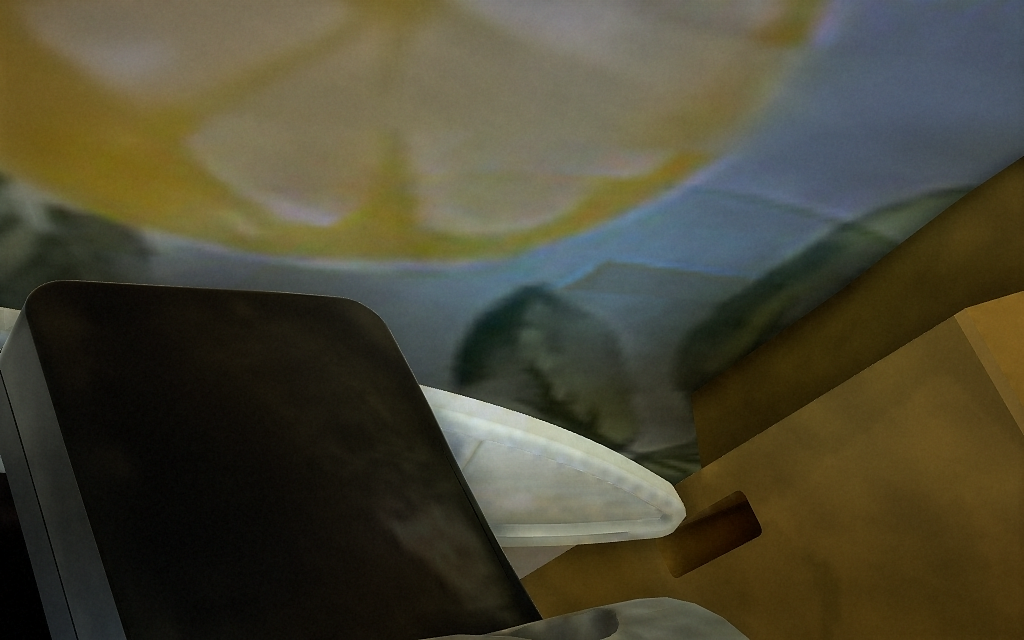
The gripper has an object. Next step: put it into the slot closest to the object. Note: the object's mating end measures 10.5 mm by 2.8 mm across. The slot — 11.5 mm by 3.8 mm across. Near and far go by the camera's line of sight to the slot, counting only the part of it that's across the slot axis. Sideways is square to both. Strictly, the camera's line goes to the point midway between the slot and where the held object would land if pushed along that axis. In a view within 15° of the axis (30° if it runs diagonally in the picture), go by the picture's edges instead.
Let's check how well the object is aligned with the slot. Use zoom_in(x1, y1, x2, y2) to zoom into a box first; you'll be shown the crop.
zoom_in(430, 230, 840, 640)
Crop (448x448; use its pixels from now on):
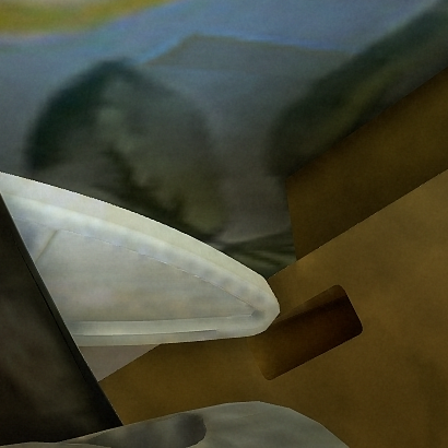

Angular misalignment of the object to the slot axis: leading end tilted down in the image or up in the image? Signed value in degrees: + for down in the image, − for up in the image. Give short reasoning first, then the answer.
Leading end at (267, 308)
10 mm back along its center line: (157, 289)
If it were straight, that would be at (165, 347)
The difference has a component of 57.1 px up in the image
At about 15.14 px/mm, that's 57.1 / 15.14 = 3.8 mm
Its back end leans asin(3.8 / 10) = 22° that way, so its leading end points down in the image
Final answer: 22

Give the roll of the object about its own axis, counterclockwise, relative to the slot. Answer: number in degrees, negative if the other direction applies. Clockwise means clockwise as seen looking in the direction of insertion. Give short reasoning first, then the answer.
Across its leading end, its midline runs from (252, 327) to (282, 288)
Matched to the slot, that would run from (249, 317) to (286, 298)
So it's rolled about 23° counterclockwise
Final answer: 23
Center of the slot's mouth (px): (301, 334)
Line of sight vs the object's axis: 48°
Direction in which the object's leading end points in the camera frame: [0.81, 0.21, 0.55]
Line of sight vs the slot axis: 46°
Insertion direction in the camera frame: [0.76, -0.17, 0.62]
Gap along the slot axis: 2.8 mm
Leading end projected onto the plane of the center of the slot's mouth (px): (294, 297)
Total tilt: 22°
